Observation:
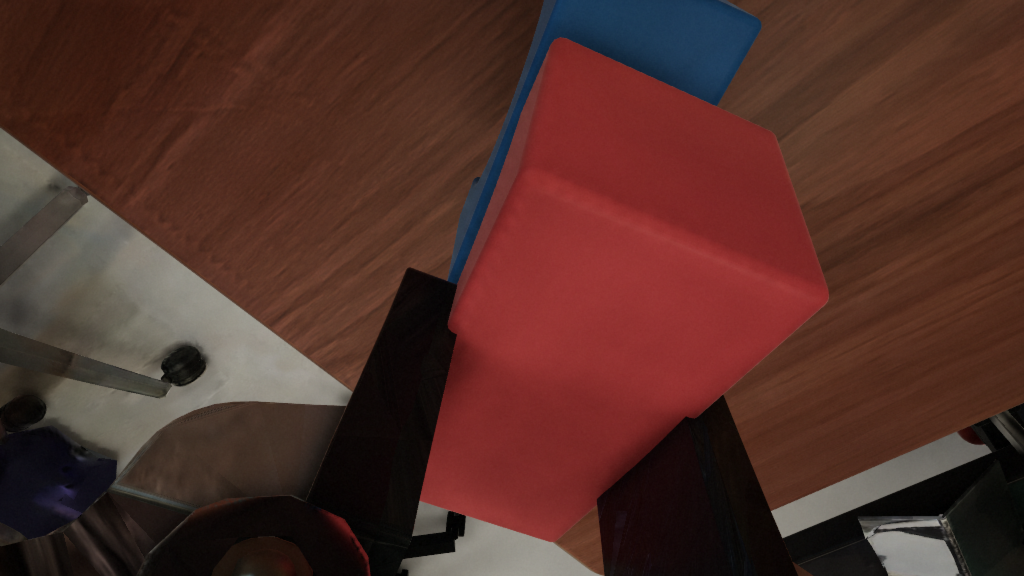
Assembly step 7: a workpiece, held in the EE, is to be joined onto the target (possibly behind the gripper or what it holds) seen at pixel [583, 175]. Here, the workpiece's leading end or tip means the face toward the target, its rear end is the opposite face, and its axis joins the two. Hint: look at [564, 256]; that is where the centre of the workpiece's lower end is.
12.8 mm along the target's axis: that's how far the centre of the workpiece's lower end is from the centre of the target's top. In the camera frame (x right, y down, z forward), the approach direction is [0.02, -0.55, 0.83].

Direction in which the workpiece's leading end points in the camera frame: [0.14, -0.68, 0.72]
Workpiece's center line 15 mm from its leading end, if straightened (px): [571, 315]
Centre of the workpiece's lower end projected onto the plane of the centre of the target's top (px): [560, 217]
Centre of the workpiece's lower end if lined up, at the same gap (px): [591, 211]
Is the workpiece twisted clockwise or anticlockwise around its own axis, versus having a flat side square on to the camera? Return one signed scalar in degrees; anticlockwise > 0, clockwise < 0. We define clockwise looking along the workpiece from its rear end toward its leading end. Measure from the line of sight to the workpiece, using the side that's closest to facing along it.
-19
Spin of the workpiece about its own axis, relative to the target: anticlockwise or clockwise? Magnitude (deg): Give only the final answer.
1 deg clockwise
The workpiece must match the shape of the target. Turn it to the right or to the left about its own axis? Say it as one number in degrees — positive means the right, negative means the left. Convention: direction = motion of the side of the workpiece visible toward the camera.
-1
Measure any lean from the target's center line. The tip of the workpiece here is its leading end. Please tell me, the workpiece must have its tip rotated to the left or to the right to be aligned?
To the left.
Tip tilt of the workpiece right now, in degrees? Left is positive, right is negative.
-9°
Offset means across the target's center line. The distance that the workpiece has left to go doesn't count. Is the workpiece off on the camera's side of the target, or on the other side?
the other side
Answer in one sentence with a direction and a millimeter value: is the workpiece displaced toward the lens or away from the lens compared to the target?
It is displaced 7 mm away from the lens.
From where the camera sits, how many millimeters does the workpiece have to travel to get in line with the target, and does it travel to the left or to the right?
5 mm, to the right
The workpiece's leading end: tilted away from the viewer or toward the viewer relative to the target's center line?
Toward
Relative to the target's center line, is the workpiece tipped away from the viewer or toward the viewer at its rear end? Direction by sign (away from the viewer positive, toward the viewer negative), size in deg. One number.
8
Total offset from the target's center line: 8 mm
